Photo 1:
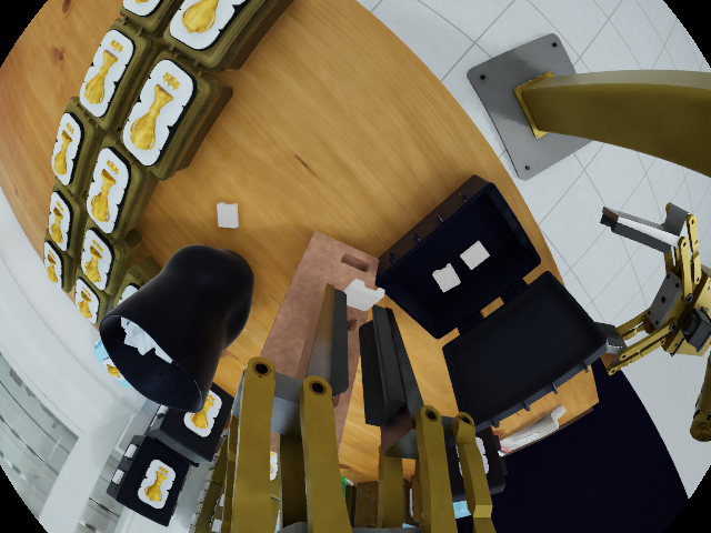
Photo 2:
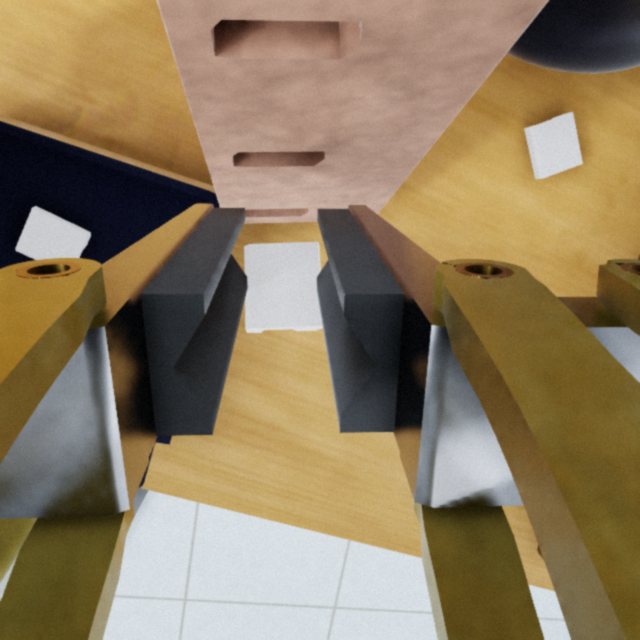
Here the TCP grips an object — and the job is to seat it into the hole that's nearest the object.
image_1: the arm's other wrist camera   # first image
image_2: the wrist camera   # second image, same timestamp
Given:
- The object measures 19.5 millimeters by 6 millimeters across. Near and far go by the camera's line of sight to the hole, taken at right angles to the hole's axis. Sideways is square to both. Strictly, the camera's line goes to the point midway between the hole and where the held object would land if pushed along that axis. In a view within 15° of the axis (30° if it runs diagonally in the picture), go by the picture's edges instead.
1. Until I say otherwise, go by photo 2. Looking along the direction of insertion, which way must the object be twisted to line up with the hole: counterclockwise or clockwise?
clockwise

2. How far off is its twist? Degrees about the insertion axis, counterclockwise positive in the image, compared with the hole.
+4

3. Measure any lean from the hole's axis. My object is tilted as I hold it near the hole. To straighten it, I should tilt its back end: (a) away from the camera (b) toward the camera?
a

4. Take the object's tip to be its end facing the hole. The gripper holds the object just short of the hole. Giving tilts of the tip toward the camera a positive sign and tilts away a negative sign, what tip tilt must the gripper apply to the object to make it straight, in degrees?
+9°
